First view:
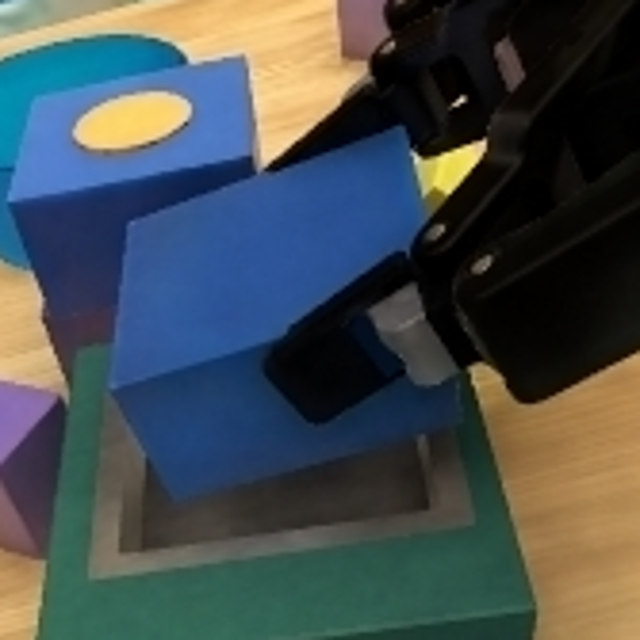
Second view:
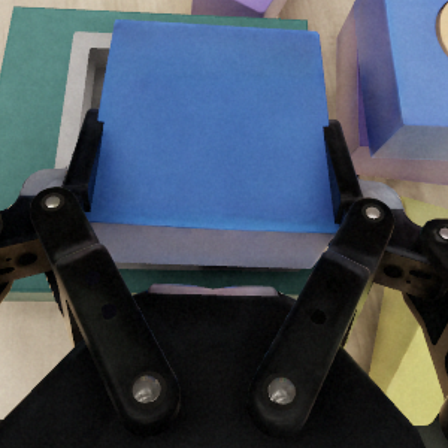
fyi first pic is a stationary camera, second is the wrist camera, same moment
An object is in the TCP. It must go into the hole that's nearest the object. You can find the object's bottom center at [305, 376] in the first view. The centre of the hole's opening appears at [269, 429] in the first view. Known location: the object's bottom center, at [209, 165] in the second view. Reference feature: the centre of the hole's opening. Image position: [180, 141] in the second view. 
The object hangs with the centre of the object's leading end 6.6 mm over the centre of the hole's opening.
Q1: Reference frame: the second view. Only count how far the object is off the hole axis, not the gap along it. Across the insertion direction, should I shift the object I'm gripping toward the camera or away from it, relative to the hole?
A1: I should shift it away from the camera.

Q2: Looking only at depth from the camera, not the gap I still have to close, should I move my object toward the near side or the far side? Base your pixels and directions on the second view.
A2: Toward the far side.

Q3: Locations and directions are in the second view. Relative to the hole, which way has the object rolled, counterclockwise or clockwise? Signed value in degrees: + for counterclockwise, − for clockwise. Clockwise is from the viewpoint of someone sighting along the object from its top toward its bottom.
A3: -1
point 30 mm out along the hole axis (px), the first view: [250, 329]
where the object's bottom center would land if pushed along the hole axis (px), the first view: [308, 396]
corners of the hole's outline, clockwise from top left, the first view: [131, 365], [400, 320], [442, 508], [116, 555]
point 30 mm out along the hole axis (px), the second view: [181, 112]
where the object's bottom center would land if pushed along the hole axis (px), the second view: [209, 170]

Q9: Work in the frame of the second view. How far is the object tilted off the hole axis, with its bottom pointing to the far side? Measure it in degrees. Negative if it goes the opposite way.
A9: -10
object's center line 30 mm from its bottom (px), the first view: [270, 275]

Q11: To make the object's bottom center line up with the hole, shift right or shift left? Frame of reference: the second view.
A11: left

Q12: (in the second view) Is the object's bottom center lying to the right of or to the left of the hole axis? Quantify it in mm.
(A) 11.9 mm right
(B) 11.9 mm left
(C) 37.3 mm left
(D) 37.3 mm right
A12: A
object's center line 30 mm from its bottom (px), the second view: [214, 124]
